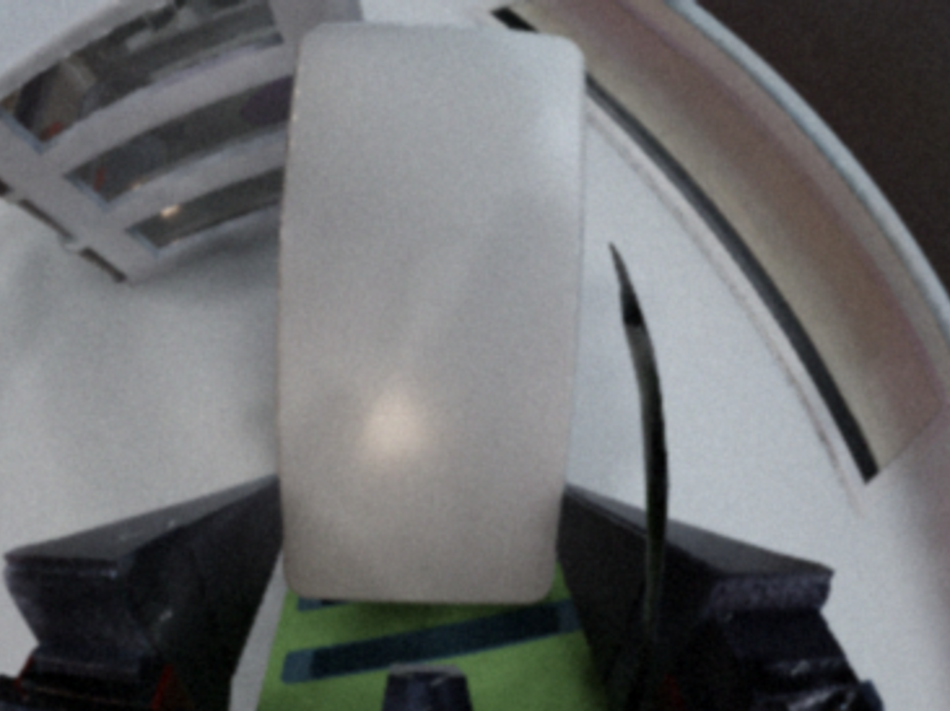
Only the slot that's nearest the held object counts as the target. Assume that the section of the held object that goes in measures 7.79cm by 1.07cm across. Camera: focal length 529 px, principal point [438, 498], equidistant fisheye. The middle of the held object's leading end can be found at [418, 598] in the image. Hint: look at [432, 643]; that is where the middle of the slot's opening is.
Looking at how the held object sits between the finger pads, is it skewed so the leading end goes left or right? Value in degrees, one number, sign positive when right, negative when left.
0.1

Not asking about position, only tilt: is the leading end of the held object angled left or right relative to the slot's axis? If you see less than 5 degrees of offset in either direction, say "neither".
Left

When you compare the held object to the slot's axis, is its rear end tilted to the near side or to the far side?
Far side

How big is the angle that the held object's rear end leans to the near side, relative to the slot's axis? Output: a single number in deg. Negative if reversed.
-8.9

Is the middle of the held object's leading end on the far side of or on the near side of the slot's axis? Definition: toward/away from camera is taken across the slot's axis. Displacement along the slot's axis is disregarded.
Far side
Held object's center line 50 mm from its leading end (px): [424, 428]
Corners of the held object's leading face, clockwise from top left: [302, 586], [534, 591], [541, 606], [295, 601]
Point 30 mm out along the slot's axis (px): [409, 567]
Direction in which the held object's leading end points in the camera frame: [-0.04, 0.95, 0.29]
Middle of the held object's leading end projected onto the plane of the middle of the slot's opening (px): [430, 636]
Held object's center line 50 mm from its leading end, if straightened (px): [374, 442]
